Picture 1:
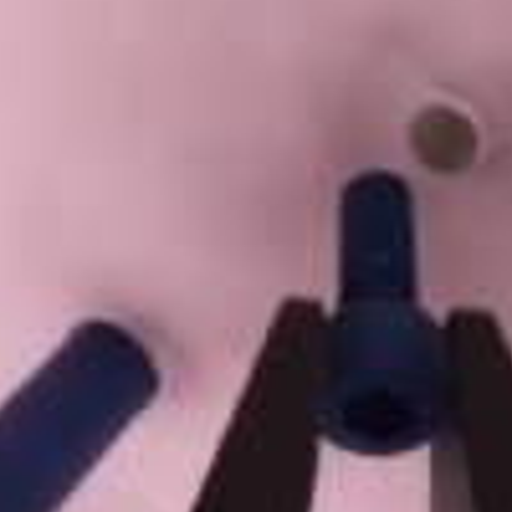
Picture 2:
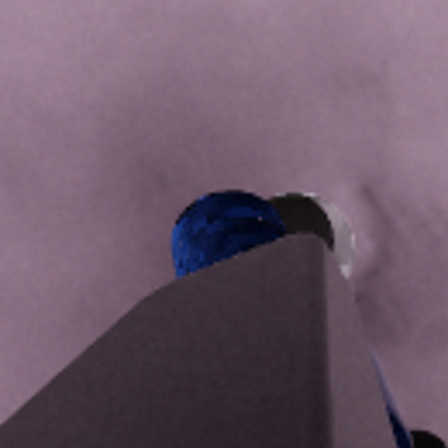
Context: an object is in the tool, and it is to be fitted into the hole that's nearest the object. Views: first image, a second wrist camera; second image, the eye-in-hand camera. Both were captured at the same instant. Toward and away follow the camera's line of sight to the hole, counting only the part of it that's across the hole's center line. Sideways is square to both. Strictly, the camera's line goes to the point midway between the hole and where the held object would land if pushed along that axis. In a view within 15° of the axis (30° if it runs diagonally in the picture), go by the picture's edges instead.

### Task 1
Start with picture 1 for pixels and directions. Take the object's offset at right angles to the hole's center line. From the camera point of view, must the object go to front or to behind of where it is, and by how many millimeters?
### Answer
To front, 5.1 mm
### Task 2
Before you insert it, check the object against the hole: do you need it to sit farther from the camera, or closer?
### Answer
Closer
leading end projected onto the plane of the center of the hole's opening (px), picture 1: (404, 155)
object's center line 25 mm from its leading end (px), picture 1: (379, 386)
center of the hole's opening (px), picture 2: (295, 251)
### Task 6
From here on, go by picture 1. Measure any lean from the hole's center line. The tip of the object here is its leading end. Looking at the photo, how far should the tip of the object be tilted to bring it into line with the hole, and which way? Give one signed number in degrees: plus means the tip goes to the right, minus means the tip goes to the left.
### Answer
25°
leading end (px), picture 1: (376, 194)
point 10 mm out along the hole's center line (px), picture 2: (306, 261)
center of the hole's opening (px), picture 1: (443, 140)
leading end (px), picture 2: (227, 237)
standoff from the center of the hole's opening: 9.0 mm
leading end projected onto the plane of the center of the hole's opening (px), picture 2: (223, 231)
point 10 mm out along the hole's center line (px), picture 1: (413, 183)
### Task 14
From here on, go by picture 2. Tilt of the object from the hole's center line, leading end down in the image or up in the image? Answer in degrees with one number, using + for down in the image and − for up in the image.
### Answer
-25
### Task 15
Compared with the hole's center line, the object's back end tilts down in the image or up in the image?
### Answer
down
